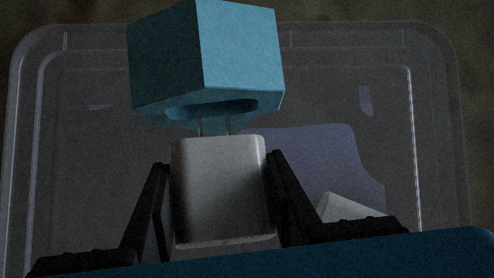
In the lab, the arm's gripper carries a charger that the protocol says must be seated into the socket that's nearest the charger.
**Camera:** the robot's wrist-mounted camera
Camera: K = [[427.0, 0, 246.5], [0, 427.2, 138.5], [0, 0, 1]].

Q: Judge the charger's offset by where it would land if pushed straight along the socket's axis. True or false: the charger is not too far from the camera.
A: True
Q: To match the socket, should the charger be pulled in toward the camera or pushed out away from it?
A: Pushed out
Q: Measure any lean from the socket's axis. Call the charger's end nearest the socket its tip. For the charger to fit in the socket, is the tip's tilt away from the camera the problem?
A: Yes
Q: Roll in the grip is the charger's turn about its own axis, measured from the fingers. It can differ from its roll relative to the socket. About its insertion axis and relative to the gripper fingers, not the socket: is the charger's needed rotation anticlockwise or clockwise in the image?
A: anticlockwise
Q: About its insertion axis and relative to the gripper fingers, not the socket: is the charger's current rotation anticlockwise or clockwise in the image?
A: clockwise
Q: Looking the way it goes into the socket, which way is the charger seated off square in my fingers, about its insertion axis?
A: Clockwise
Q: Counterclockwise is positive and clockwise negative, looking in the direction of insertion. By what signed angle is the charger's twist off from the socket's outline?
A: -10°
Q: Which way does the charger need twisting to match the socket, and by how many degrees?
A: Counterclockwise, 10°
